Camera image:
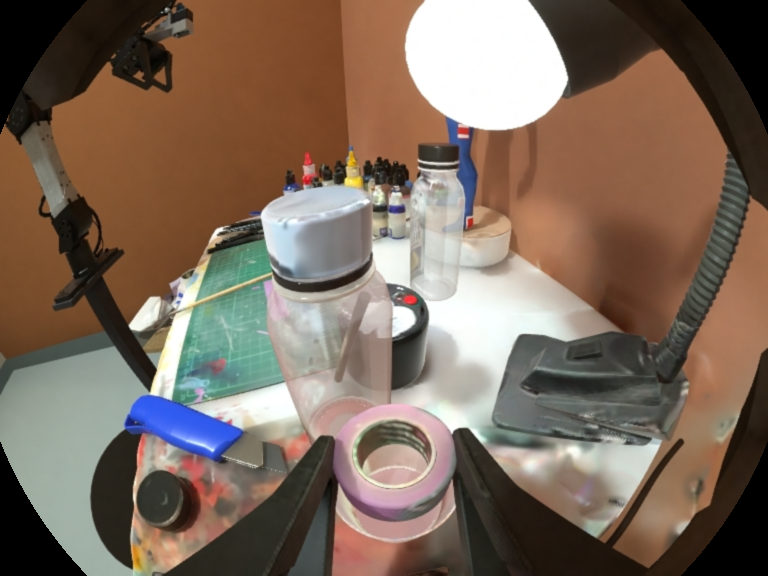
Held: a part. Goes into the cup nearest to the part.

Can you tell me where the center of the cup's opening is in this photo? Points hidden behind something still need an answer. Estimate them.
(395, 476)
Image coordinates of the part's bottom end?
(395, 471)
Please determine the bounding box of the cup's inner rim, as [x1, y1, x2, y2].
[329, 421, 461, 537]
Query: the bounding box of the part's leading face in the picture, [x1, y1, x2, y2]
[339, 427, 450, 521]
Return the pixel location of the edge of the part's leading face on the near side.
(397, 522)
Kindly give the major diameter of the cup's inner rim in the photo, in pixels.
133 px
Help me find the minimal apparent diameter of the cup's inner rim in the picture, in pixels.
116 px
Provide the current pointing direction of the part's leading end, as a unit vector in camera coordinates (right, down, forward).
[0.05, 0.87, 0.49]
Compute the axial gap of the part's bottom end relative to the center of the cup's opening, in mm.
5.6 mm
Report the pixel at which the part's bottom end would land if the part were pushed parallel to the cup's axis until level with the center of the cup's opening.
(395, 475)
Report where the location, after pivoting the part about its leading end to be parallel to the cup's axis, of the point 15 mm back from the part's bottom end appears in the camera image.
(394, 457)
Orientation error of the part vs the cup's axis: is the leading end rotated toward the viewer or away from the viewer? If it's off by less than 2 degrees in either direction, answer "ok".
Toward
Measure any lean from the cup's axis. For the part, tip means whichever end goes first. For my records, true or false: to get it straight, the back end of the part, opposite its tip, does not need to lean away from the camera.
True
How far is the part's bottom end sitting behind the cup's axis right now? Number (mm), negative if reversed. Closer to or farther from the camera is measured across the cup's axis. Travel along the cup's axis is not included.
+0.3
